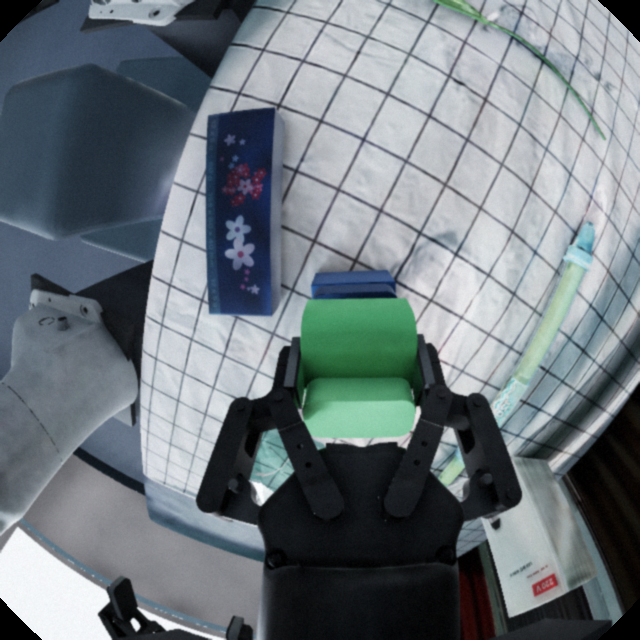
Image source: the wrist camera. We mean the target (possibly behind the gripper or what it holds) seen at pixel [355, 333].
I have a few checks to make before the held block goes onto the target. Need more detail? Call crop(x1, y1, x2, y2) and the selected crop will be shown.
crop(280, 260, 440, 420)
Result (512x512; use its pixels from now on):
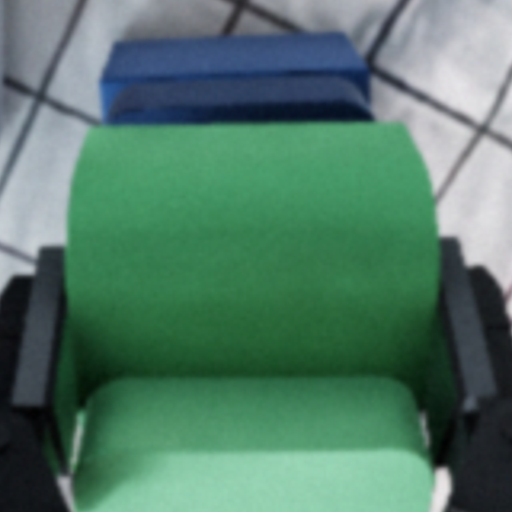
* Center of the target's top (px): (242, 234)
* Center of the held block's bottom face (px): (247, 264)
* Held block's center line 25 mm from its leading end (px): (250, 330)
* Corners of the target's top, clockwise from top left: (94, 109), (382, 98), (372, 345), (116, 354)
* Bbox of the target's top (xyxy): [94, 98, 382, 354]
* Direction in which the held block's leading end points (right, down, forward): [0.08, -0.42, 0.91]
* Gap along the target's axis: 13 mm
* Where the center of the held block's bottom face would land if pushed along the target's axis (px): (244, 238)
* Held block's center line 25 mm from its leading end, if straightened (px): (253, 327)
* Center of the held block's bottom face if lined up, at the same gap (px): (245, 261)
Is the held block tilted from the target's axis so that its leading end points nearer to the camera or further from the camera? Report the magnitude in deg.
2° nearer
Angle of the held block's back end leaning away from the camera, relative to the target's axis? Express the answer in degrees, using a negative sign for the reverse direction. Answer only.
+2
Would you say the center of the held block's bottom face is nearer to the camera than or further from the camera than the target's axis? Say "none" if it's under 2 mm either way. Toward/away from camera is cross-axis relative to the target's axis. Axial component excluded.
none
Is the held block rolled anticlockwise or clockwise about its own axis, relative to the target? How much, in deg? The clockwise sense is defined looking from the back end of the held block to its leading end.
1° clockwise
